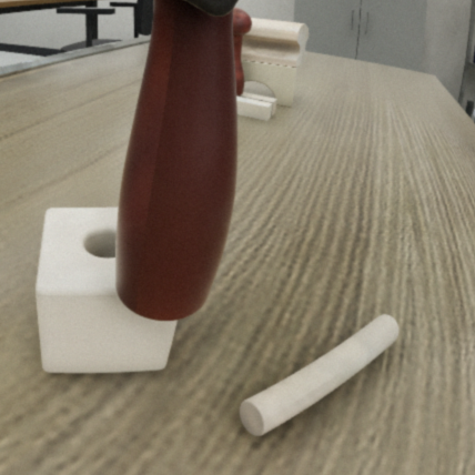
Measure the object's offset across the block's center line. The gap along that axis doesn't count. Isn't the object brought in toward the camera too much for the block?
Yes
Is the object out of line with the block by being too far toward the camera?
Yes
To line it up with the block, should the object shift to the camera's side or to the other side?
the other side
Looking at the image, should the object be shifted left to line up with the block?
Yes
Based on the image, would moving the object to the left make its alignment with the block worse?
No
